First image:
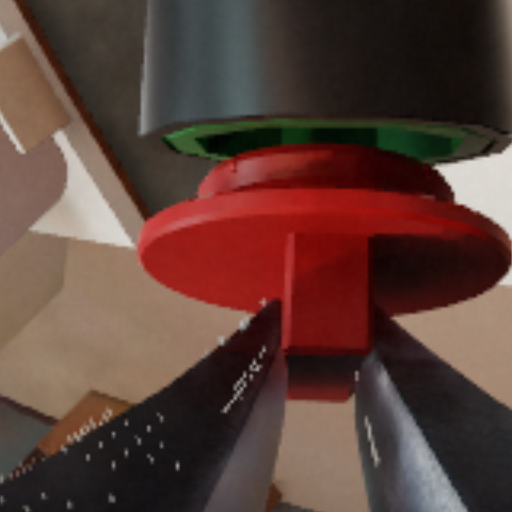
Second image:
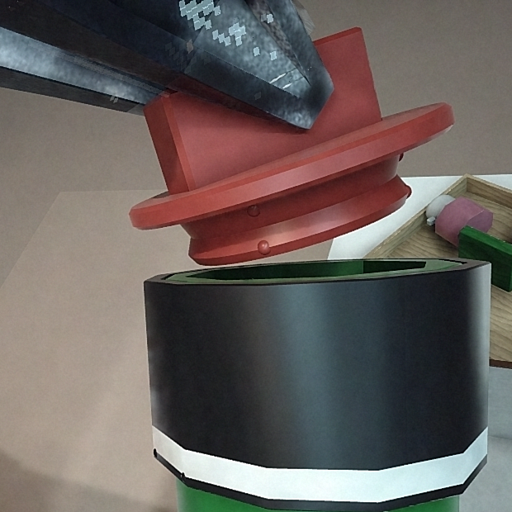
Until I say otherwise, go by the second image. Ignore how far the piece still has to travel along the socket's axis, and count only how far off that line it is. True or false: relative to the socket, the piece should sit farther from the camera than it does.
True

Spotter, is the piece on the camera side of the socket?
Yes

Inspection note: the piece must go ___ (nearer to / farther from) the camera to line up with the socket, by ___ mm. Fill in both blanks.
Farther from, 1 mm

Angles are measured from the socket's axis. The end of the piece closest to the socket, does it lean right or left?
It leans right.

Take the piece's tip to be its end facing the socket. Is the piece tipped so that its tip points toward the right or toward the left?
Its tip points toward the right.

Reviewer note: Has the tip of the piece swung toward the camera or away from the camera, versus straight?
The tip has swung 10° away from the camera.

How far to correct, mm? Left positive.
-1 mm

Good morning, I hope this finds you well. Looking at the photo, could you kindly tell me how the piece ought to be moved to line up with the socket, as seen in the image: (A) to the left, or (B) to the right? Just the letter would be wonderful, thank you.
B
